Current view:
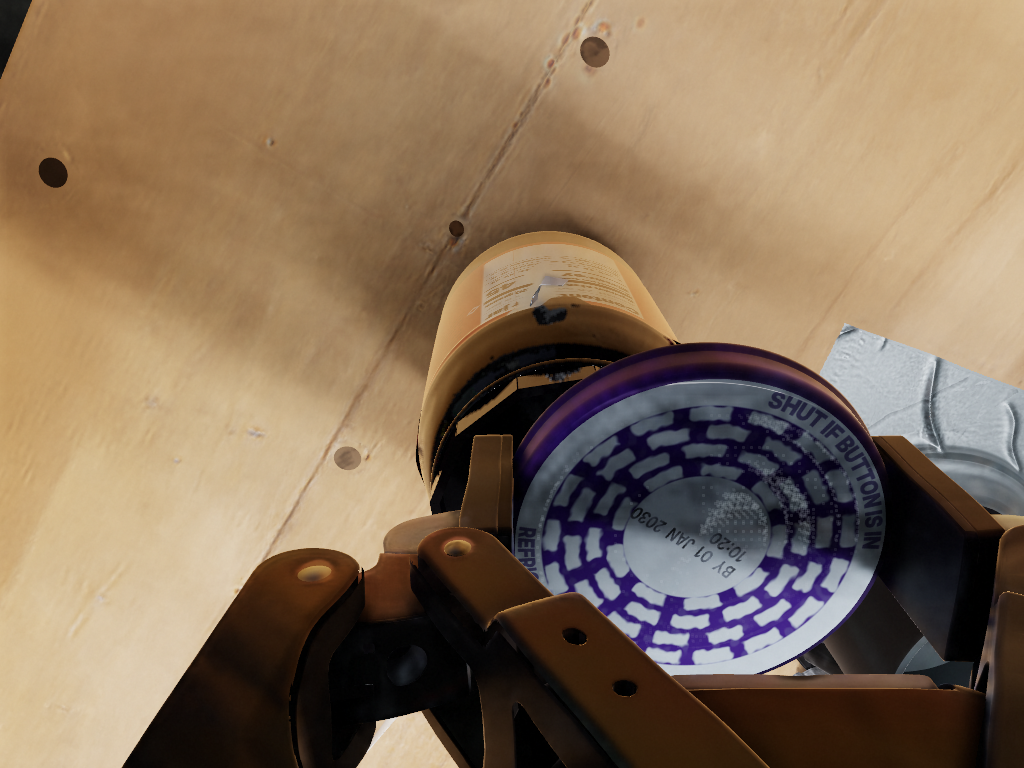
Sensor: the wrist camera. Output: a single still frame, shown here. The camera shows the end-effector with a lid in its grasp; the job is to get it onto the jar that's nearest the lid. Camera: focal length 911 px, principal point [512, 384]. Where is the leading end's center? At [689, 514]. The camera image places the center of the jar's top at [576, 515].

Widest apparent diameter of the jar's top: 289 px
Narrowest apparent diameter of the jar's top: 257 px
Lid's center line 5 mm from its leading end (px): [694, 530]
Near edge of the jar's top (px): [535, 383]
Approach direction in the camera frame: [-0.02, -0.34, 0.94]
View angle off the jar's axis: 28.5 degrees
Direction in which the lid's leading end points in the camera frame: [-0.01, -0.43, 0.90]
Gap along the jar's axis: 23.3 mm
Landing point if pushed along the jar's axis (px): [665, 459]
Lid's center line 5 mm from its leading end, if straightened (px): [694, 528]

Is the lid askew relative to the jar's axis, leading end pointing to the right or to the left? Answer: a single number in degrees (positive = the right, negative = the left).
2.2

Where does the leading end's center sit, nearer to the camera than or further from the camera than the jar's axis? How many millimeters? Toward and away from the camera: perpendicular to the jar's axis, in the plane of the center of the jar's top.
6.8 mm nearer

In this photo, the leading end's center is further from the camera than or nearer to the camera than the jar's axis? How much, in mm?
6.8 mm nearer

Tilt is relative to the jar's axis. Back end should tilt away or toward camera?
toward

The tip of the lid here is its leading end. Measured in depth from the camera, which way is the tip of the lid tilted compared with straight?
Toward the camera
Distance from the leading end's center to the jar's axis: 21.6 mm
